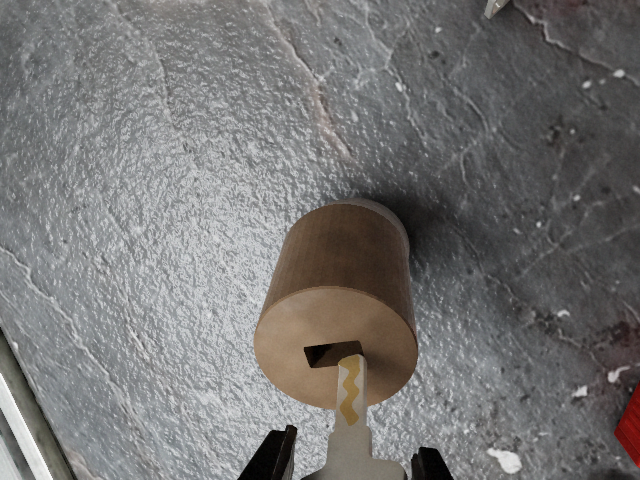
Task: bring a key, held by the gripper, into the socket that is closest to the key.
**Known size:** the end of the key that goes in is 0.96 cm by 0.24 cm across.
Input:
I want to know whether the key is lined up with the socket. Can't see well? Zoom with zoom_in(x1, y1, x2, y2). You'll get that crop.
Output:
zoom_in(250, 300, 430, 480)
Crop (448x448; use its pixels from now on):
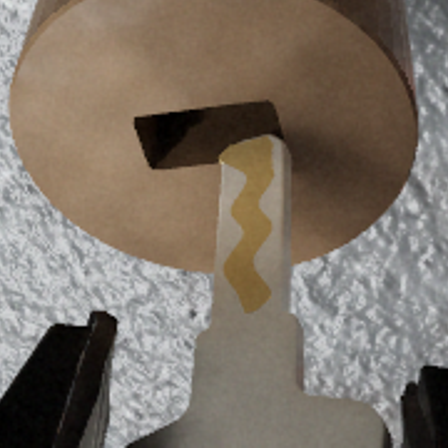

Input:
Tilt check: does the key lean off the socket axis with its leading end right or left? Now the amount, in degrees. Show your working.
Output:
Leading end at [255, 144]
30 mm back along its center line: [243, 405]
If it were straight, that would be at [240, 406]
The difference has a component of 2.7 px right
At about 12.16 px/mm, that's 2.7 / 12.16 = 0.2 mm
Its back end leans asin(0.2 / 30) = 0° that way
Answer: 0 degrees

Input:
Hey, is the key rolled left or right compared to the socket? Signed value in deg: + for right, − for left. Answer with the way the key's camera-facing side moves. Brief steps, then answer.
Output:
Across its leading end, its midline runs from [224, 152] to [286, 136]
Matched to the socket, that would run from [223, 148] to [288, 140]
So it's rolled about 10° left
Answer: -10

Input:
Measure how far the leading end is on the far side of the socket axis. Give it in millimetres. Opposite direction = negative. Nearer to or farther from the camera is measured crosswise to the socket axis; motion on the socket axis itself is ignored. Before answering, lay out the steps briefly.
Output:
Leading end at [255, 144], socket at [209, 136]
Gap along the axis ≈ 0.9 mm
Pushed straight in, it lands at [255, 138]
Its miss has a component of 2.3 px closer to the camera
Scale that way ≈ 6.99 px/mm
Offset = 2.3 / 6.99 = 0.3 mm
Answer: -0.3
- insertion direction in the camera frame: [0.10, -0.51, 0.86]
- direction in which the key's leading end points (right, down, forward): [0.09, -0.50, 0.86]
